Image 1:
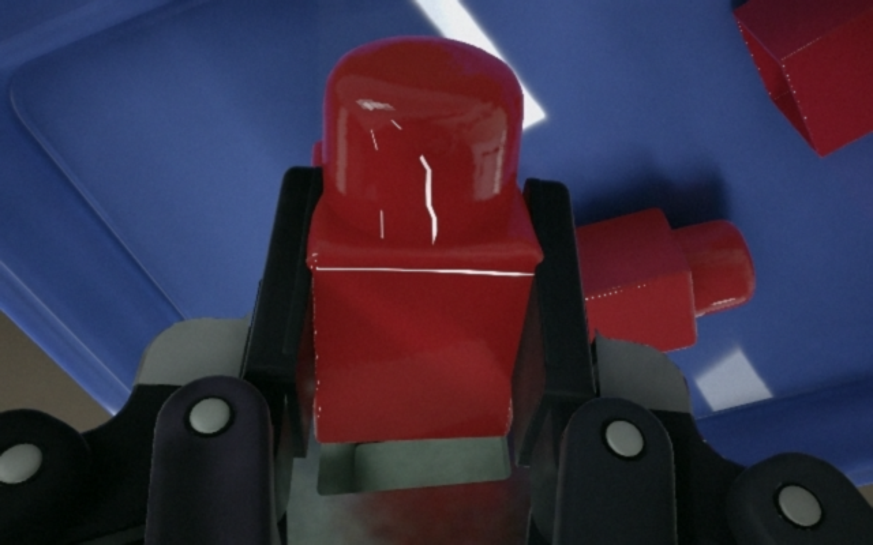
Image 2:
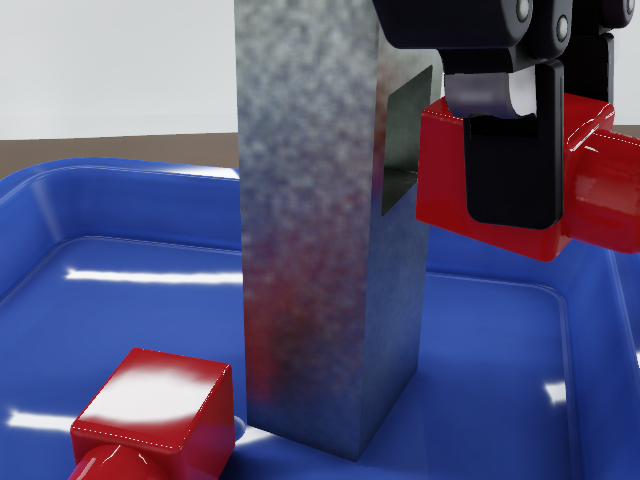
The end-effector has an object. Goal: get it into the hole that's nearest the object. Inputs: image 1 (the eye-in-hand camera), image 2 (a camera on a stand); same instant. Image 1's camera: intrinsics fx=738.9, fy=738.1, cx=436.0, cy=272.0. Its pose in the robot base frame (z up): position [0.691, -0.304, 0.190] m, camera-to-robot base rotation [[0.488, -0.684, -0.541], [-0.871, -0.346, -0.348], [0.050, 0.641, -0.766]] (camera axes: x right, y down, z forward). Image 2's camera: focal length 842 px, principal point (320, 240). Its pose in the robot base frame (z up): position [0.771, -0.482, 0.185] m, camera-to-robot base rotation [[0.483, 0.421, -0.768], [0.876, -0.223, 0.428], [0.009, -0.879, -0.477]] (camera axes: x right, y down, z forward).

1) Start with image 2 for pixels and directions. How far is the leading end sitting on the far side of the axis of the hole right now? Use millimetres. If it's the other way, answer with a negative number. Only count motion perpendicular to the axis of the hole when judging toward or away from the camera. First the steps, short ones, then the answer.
Image 2: leading end at (447, 146), hole at (407, 138)
Image 1: leading end at (407, 369), hole at (412, 410)
Let g be the gap along the axis, d the offset away from image 2's camera, and s the offset downward in image 2
s ≈ 0.0 mm
In image 2 it looks 10.7 mm out along the axis: 0.95 g + 0.31 d = 10.7
In image 1 it looks 0.4 mm across the axis (right is positive): -0.87 d + 0.49 s = 0.4
Solving: g = 11.4 mm, d = -0.5 mm
Answer: -0.5
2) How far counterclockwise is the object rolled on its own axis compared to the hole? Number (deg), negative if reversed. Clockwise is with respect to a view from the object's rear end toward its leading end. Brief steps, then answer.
Across its leading end, its midline runs from (443, 198) to (451, 90)
Matched to the hole, that would run from (441, 199) to (453, 88)
So it's rolled about 4° counterclockwise
Answer: 4
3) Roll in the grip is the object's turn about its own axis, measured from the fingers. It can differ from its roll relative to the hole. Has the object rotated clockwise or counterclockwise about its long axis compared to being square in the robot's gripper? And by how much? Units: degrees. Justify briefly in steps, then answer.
Across its leading end, its midline runs from (443, 198) to (451, 90)
Square in the fingers, that would run from (440, 200) to (454, 88)
So it's rolled about 6° counterclockwise
Answer: 6° counterclockwise
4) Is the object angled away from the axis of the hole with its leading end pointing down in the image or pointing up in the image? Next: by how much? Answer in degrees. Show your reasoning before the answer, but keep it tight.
Leading end at (447, 146)
30 mm back along its center line: (554, 175)
If it were straight, that would be at (561, 166)
The difference has a component of 9.7 px down in the image
At about 4.04 px/mm, that's 9.7 / 4.04 = 2.4 mm
Its rear end leans asin(2.4 / 30) = 5° that way, so its leading end points up in the image
Answer: 5° up
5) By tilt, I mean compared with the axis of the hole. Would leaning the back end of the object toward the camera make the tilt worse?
Yes
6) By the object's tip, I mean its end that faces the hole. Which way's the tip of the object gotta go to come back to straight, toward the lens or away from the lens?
Toward
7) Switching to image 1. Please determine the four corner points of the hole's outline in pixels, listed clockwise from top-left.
(330, 353), (493, 337), (512, 478), (315, 496)
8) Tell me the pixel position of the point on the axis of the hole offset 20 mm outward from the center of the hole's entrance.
(398, 334)
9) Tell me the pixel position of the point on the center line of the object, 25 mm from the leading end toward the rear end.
(414, 257)
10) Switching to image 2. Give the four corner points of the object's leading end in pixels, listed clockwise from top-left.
(420, 109), (479, 72), (470, 176), (414, 221)
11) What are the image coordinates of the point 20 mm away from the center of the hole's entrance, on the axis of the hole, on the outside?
(479, 151)
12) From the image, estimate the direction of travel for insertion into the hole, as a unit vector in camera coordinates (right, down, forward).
[-0.90, -0.22, 0.38]
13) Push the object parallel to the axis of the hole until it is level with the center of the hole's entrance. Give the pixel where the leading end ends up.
(407, 138)
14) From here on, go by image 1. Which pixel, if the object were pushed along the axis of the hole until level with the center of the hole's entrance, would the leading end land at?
(414, 410)
